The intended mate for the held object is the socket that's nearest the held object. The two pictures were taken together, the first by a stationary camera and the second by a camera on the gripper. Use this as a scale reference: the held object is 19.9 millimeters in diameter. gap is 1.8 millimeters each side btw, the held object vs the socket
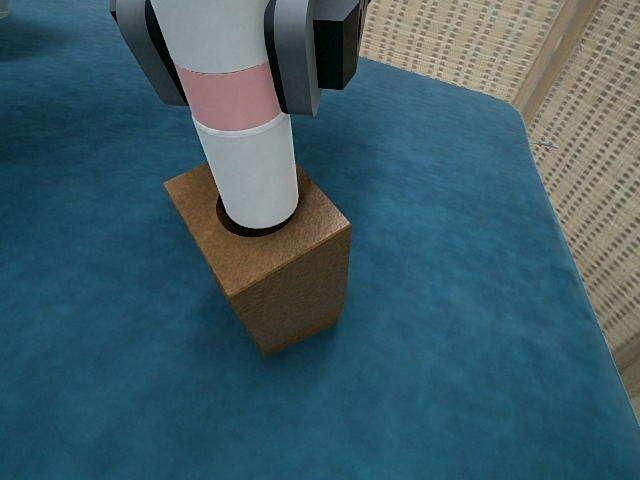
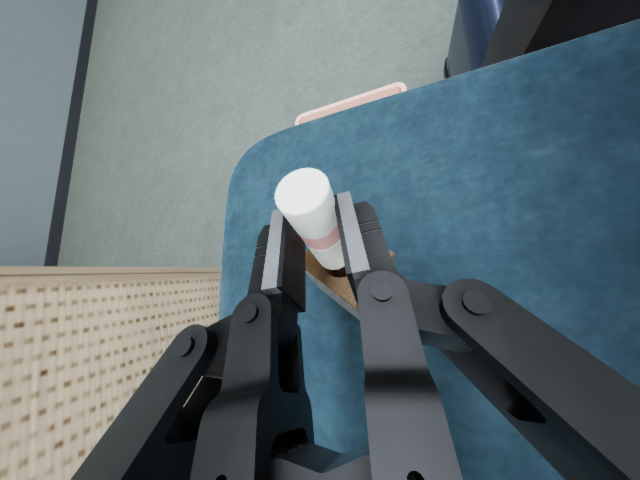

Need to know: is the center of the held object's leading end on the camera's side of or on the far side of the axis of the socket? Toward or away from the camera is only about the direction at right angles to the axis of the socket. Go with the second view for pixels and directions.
far side

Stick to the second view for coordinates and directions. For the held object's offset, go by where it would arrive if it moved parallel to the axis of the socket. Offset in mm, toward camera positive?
-3 mm

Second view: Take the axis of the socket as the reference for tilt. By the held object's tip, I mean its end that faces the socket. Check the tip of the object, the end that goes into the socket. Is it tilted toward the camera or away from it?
Away from it

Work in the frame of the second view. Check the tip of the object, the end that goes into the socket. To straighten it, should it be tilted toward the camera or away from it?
Toward the camera

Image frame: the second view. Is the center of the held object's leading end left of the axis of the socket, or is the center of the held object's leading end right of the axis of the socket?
left

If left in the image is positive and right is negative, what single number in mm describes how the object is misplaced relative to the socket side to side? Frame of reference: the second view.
+2 mm

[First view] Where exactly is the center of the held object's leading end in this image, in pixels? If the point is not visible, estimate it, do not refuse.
x=262, y=201

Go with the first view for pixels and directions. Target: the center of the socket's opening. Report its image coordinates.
x=257, y=202

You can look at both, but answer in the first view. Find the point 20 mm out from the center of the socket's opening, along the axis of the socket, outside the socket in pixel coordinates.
x=241, y=150

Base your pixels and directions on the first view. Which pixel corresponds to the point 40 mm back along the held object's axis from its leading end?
x=227, y=51

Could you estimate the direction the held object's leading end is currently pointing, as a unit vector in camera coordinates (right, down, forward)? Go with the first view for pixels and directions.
[0.02, 0.59, 0.81]

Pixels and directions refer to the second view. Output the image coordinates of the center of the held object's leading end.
x=334, y=254

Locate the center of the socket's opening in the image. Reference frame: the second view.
x=340, y=258

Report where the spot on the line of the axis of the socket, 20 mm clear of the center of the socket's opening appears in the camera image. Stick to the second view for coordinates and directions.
x=333, y=242

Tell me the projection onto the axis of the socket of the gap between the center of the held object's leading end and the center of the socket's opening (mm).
3 mm

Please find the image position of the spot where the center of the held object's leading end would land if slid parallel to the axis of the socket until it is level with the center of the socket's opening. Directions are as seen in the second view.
x=335, y=256

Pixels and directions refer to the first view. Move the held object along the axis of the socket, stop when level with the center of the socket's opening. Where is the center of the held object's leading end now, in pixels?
x=264, y=209
